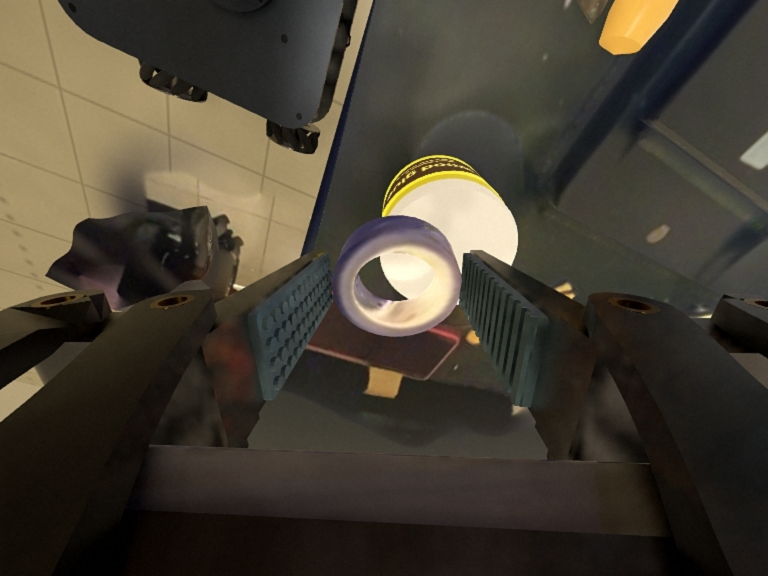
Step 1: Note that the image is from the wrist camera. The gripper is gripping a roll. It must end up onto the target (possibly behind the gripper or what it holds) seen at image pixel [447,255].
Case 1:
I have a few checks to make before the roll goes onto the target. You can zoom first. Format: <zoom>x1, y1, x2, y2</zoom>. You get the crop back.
<zoom>180, 60, 600, 480</zoom>
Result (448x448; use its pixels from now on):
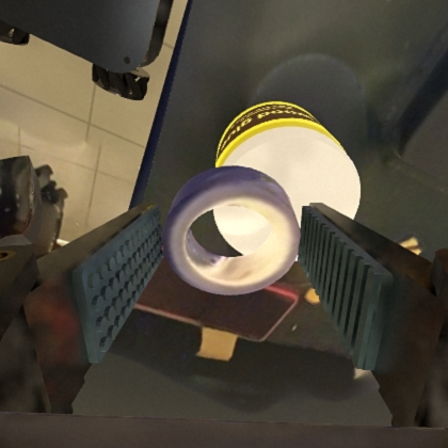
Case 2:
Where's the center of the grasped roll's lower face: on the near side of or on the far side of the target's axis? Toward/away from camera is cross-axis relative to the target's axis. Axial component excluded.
near side
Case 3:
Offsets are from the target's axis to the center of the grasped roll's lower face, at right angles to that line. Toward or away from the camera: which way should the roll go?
Away from the camera
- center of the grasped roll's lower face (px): [230, 224]
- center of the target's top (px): [285, 208]
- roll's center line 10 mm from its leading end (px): [230, 237]
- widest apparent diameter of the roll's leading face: 124 px
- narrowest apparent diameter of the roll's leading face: 105 px
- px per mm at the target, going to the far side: 1.7
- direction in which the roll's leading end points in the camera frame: [0.03, -0.58, 0.82]
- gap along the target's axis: 25.3 mm
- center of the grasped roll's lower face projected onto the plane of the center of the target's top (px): [231, 198]
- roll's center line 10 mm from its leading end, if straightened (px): [230, 237]
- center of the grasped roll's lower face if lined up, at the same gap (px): [293, 236]
